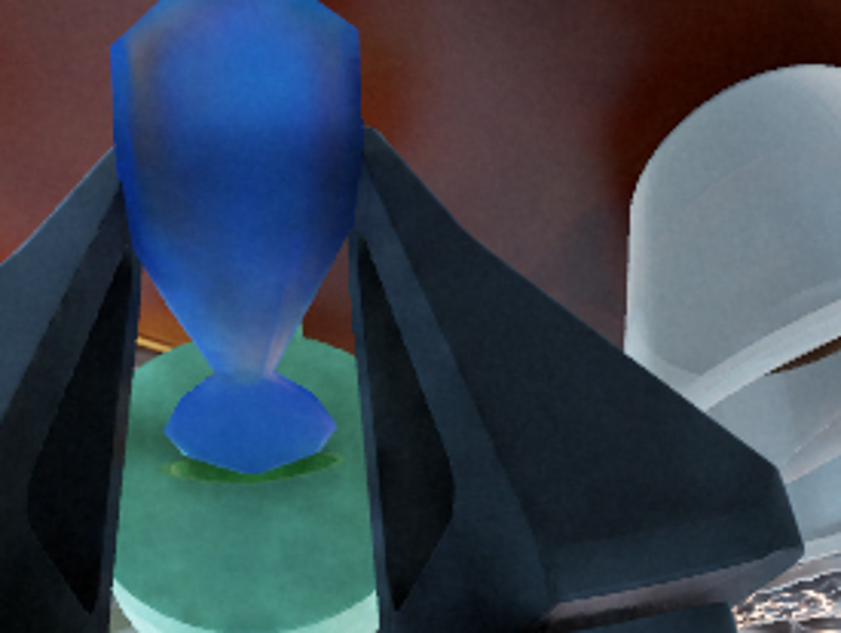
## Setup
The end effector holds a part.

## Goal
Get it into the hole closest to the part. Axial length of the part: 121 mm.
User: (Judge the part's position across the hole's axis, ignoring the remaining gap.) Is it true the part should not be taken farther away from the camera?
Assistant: No
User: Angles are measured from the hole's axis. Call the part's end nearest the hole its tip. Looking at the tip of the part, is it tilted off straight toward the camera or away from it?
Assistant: Away
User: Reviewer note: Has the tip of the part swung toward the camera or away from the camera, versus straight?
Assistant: The tip has swung 6° away from the camera.
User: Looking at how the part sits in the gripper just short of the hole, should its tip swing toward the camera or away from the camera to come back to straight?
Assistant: Its tip should swing 6° toward the camera.
